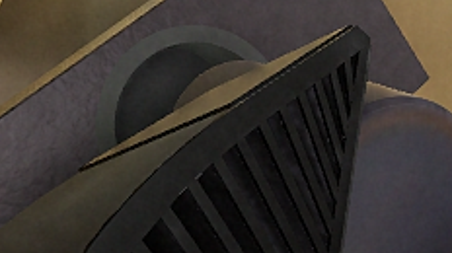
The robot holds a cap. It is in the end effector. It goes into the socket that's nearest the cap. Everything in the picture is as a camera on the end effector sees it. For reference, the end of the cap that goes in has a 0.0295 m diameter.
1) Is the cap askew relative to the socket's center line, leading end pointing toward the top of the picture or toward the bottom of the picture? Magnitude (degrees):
12° up
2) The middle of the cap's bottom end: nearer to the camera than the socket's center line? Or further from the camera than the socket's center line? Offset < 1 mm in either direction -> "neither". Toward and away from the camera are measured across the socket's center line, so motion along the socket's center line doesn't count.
further
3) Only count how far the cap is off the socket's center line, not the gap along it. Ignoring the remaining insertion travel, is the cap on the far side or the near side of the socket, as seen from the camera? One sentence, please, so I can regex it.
It is on the far side.
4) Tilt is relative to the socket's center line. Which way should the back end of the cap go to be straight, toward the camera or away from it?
Toward the camera, by 7°.
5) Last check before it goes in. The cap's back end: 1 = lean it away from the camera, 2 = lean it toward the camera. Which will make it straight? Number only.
2
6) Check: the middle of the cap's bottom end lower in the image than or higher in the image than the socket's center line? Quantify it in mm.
0 mm
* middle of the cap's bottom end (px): (237, 132)
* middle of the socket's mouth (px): (199, 124)
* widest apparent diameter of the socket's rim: 165 px
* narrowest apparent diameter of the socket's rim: 159 px
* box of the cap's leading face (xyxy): [166, 60, 301, 202]
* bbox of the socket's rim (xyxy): [115, 42, 274, 206]
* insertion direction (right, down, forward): [-0.47, -0.01, 0.88]
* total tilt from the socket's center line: 13°
